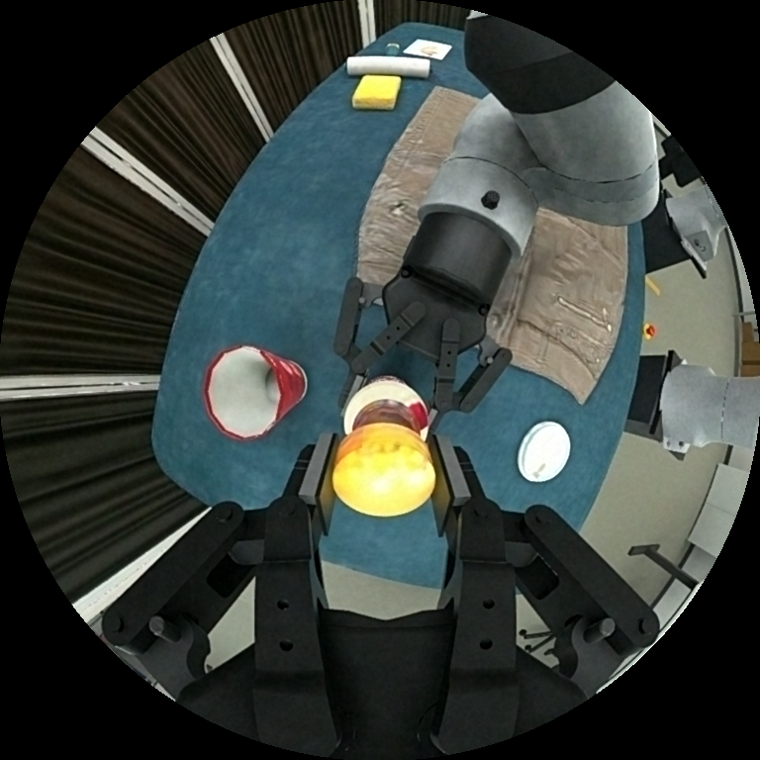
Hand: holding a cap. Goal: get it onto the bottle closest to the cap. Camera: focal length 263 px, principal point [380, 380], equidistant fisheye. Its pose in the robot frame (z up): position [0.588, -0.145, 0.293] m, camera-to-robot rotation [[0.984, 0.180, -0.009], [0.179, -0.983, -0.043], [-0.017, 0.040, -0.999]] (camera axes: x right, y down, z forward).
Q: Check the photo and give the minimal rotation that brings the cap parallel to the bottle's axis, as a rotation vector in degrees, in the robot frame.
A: [-18, -4, 0]
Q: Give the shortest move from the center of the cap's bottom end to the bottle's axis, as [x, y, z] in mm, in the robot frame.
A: [1.3, 2.3, 0.0]
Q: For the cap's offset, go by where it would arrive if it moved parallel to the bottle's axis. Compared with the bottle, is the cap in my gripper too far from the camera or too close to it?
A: It's too far from the camera.
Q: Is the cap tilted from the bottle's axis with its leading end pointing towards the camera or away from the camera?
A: towards
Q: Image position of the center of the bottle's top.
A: [386, 441]
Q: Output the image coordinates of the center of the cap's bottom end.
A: [382, 460]
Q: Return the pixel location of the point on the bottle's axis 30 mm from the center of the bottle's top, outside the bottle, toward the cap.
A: [387, 461]
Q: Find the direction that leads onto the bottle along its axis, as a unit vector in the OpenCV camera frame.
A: [0.02, -0.04, 1.00]
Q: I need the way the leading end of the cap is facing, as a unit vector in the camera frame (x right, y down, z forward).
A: [0.00, -0.35, 0.94]
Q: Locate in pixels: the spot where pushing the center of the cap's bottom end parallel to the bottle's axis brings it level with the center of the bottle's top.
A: [383, 445]
